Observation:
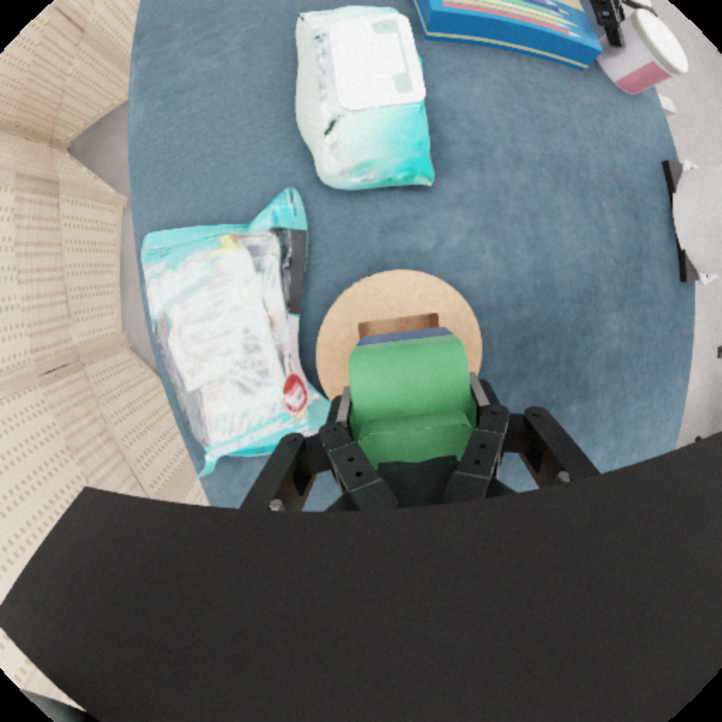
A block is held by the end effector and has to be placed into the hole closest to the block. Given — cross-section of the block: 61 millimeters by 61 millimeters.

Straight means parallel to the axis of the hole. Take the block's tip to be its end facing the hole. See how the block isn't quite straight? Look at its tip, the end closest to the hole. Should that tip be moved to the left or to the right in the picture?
Left

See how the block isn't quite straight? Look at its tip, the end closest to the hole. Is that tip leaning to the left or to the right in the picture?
Right

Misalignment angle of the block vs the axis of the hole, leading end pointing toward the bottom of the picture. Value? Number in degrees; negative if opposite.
1.3

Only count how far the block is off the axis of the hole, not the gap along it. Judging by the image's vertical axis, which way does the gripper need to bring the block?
Up

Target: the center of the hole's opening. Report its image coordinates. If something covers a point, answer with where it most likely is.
(402, 357)

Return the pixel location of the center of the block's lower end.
(408, 372)

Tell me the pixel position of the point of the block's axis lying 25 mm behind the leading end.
(409, 381)

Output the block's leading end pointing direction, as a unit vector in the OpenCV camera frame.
[0.11, -0.22, 0.97]

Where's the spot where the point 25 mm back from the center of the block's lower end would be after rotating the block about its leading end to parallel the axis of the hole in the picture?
(415, 382)
